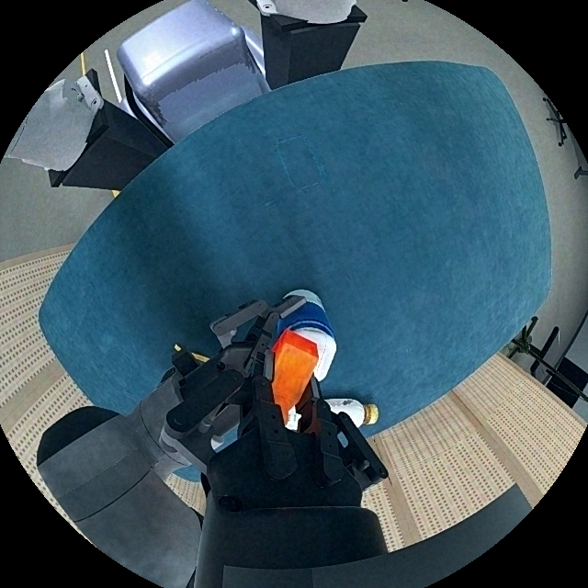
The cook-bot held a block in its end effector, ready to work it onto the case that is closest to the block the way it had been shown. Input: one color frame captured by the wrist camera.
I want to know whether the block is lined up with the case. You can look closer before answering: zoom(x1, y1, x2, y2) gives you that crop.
zoom(210, 270, 380, 440)
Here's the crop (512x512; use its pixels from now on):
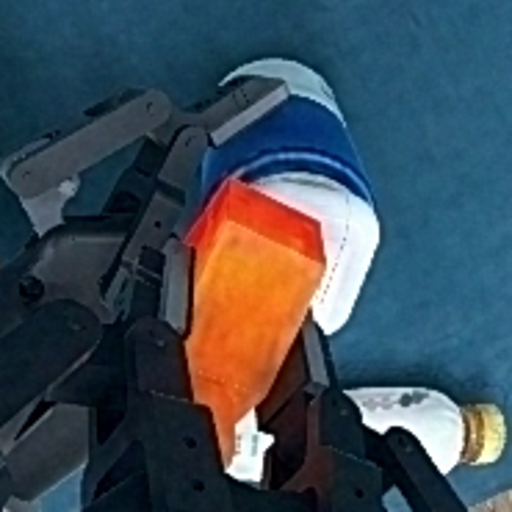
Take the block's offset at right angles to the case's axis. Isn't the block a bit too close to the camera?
Yes
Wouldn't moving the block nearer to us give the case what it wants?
No
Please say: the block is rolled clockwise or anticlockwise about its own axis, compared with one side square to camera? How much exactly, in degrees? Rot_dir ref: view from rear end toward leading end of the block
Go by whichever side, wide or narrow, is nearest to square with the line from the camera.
Clockwise, 28°
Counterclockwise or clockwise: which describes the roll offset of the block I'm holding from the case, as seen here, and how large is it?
Clockwise, 17°.
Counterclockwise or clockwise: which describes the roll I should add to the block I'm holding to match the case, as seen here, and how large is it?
Counterclockwise, 17°.
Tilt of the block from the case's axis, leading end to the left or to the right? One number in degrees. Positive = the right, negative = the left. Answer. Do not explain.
+4
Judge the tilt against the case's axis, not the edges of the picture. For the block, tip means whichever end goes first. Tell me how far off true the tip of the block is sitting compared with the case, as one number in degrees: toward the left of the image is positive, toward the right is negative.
-4°
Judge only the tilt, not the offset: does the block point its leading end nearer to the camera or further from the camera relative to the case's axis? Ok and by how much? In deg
Nearer, 5°
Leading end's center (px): (220, 272)
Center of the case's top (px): (300, 282)
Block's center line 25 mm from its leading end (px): (217, 332)
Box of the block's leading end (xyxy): [130, 175, 321, 350]
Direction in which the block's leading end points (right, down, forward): [-0.01, -0.39, 0.92]
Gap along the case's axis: 4.2 mm
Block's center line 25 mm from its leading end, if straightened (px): (222, 326)
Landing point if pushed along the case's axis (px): (220, 264)
